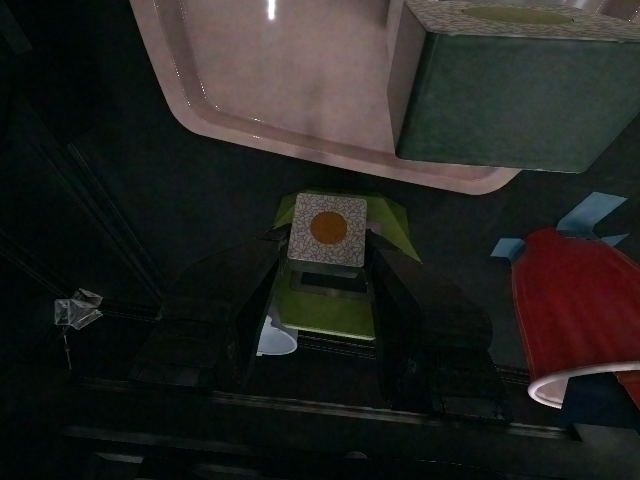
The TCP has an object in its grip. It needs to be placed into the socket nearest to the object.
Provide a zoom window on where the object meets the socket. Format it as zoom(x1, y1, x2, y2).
zoom(210, 160, 400, 350)
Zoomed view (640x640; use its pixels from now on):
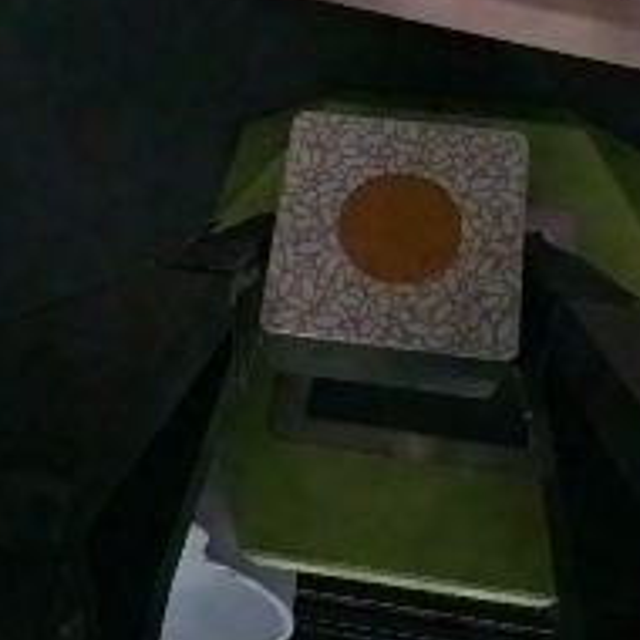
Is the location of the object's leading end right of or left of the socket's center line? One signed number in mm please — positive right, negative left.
-6
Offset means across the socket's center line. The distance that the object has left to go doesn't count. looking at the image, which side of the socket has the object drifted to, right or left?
left
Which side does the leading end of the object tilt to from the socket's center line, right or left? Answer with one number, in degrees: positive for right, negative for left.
-4
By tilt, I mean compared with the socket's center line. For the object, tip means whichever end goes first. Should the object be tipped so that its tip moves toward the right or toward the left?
Its tip should move toward the right.
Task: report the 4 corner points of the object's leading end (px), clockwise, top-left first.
(300, 171), (505, 194), (494, 399), (268, 373)
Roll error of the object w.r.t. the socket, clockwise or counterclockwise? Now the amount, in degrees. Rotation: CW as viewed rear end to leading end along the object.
2° counterclockwise
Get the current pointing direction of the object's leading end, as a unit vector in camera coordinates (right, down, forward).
[-0.03, 0.38, 0.92]
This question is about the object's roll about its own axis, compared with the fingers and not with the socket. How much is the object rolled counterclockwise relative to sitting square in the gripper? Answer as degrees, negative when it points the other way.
-1
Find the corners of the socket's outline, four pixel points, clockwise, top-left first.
(333, 202), (552, 227), (537, 450), (294, 417)
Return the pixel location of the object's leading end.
(392, 279)
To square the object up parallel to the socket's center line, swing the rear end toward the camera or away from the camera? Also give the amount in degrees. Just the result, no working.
1° away
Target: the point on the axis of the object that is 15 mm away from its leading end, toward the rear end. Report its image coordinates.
(397, 243)
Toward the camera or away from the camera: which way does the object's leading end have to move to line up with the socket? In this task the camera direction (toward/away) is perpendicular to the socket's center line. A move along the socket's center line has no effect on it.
Toward
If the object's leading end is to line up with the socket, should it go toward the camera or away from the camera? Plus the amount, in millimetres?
4 mm toward
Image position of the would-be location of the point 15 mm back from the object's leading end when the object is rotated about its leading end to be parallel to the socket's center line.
(391, 241)
